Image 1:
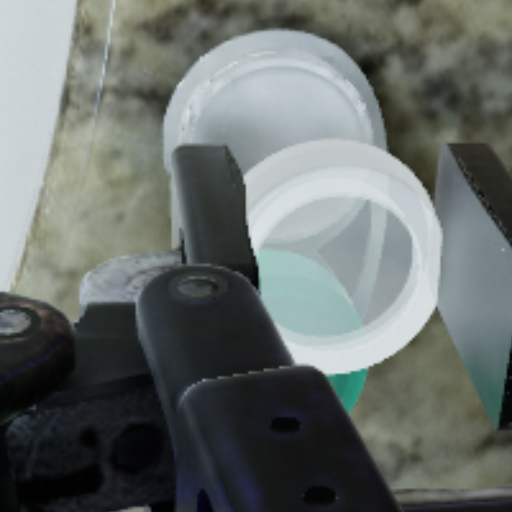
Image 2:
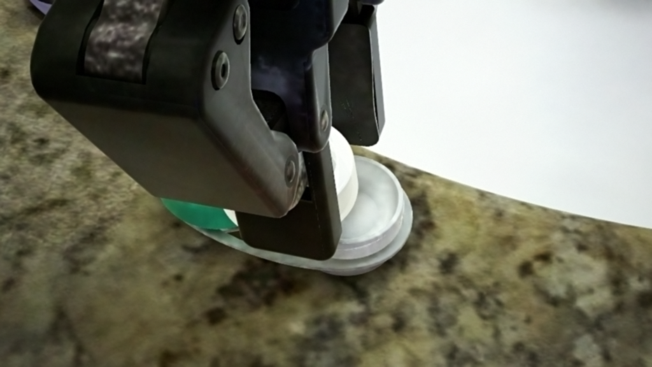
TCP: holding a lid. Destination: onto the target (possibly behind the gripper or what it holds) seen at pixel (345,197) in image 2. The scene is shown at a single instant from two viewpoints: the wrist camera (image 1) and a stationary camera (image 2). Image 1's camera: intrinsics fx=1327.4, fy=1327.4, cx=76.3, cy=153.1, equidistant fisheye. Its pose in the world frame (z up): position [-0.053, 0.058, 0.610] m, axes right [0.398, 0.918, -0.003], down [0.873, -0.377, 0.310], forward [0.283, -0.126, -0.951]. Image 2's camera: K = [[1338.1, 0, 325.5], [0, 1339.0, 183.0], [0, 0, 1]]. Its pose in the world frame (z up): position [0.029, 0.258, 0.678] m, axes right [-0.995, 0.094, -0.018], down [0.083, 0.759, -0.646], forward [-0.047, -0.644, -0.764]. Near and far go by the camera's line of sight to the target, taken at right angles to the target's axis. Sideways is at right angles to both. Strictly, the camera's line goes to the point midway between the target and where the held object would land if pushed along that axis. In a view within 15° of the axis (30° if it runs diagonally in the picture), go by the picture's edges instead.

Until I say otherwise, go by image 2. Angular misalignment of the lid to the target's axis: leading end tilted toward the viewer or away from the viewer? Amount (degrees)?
0°
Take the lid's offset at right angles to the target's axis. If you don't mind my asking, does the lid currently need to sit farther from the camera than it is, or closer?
farther
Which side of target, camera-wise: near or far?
Near.
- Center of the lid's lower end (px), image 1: x=325, y=249
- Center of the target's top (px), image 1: x=278, y=152
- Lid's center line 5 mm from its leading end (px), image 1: x=331, y=263
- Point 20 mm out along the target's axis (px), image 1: x=301, y=203
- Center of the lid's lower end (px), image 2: x=288, y=187
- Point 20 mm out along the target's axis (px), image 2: x=345, y=139
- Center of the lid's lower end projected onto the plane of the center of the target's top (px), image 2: x=289, y=205
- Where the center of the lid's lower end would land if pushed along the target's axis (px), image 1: x=317, y=231
